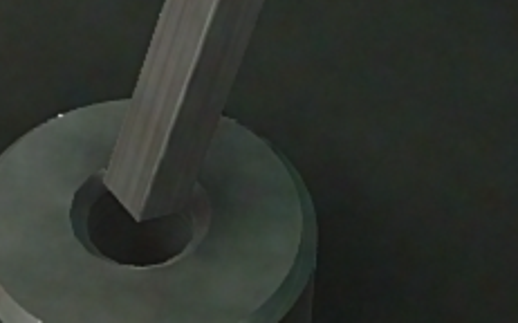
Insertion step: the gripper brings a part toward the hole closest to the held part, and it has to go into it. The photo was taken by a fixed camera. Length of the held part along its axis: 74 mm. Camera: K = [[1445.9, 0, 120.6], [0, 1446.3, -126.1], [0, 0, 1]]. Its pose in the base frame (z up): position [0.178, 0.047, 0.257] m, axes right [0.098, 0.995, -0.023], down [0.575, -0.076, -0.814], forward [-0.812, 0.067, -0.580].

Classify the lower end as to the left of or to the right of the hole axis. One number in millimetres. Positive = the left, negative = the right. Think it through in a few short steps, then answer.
Lower end at [143, 198], hole at [140, 212]
Gap along the axis ≈ 5.2 mm
Pushed straight in, it lands at [143, 227]
Its miss has a component of 2.7 px to the right
Scale that way ≈ 8.07 px/mm
Offset = 2.7 / 8.07 = 0.3 mm
Answer: -0.3

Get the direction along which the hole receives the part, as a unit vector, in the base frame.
[0.00, 0.00, -1.00]

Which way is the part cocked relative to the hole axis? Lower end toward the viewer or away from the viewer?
toward

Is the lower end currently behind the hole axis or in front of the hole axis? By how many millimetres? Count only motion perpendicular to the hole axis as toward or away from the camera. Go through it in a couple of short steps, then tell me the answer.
Lower end at [143, 198], hole at [140, 212]
Gap along the axis ≈ 5.2 mm
Pushed straight in, it lands at [143, 227]
Its miss has a component of 14.9 px toward the viewer
Scale that way ≈ 6.25 px/mm
Offset = 14.9 / 6.25 = 2.4 mm
Answer: 2.4 mm in front

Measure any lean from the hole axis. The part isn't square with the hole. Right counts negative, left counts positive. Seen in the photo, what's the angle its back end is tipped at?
-17°

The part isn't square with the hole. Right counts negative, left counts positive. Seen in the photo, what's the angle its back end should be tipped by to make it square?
17°

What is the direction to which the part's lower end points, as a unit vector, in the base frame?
[0.14, -0.31, -0.94]
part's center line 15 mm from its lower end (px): [179, 98]
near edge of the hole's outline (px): [141, 265]
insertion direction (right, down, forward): [0.02, 0.81, 0.58]
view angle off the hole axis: 41 deg
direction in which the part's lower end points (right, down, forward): [-0.27, 0.87, 0.41]
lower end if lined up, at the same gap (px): [140, 183]
